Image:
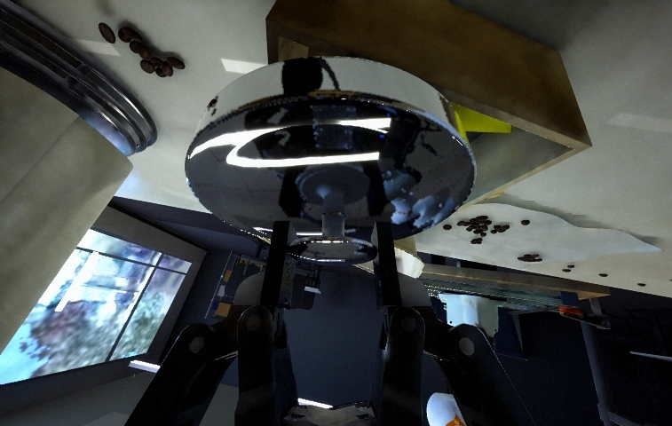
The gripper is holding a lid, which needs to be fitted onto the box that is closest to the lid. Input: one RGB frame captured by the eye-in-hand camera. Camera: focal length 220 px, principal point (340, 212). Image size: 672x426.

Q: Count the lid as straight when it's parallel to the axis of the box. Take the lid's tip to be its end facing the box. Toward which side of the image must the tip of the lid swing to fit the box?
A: Right

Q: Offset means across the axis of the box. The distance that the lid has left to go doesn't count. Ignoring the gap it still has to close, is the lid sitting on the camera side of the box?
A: Yes

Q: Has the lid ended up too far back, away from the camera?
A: No

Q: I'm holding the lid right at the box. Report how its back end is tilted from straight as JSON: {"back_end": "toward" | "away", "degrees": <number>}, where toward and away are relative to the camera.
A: {"back_end": "toward", "degrees": 3}

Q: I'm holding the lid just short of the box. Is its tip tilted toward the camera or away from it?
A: Away from the camera.
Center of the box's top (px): (377, 179)
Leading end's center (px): (333, 183)
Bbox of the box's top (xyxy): [261, 13, 594, 234]
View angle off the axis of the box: 56°
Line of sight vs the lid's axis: 56°
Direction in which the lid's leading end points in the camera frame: [0.00, -0.90, 0.44]
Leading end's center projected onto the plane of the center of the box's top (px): (339, 158)
